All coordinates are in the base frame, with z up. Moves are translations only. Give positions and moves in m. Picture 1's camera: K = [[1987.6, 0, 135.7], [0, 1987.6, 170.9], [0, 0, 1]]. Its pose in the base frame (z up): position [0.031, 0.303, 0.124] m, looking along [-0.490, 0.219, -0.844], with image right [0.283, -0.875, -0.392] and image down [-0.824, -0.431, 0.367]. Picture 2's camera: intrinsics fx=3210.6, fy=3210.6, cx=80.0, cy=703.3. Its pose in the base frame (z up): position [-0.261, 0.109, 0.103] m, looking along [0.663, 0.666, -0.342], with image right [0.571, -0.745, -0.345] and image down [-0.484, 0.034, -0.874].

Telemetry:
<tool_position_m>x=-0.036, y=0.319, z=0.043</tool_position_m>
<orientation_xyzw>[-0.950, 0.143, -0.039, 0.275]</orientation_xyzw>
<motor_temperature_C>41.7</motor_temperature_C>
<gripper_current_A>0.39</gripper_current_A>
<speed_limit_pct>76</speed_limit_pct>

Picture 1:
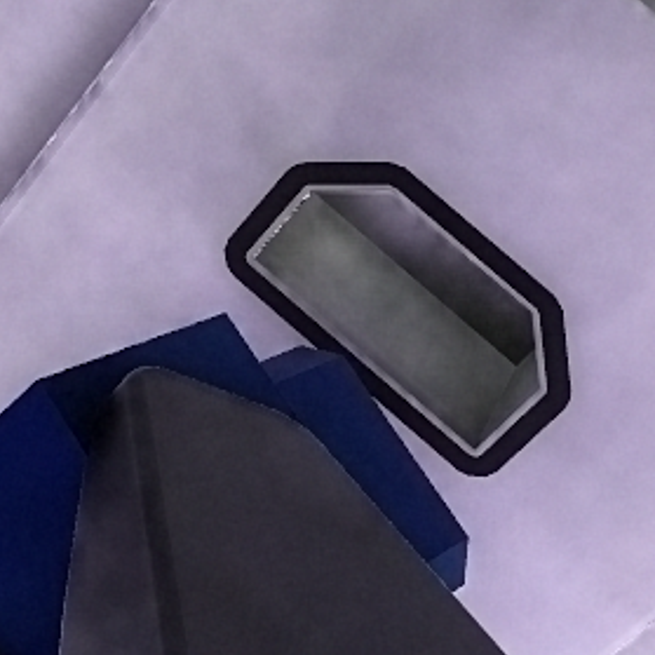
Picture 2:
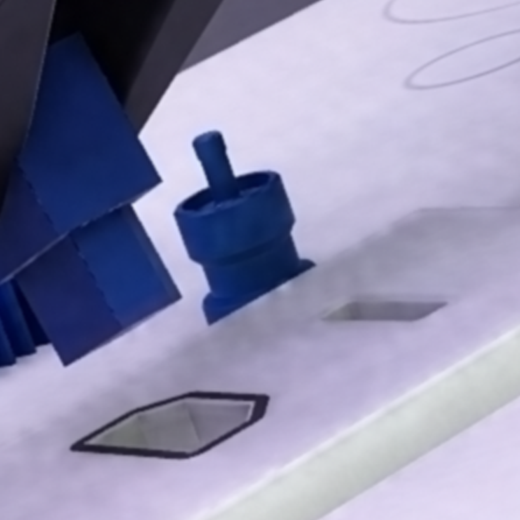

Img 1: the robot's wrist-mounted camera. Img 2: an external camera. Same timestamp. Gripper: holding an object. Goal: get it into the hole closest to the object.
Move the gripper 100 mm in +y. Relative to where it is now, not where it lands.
x=0.000, y=0.100, z=0.000
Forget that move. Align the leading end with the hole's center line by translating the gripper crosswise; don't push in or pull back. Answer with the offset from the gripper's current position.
x=0.005, y=0.002, z=0.000
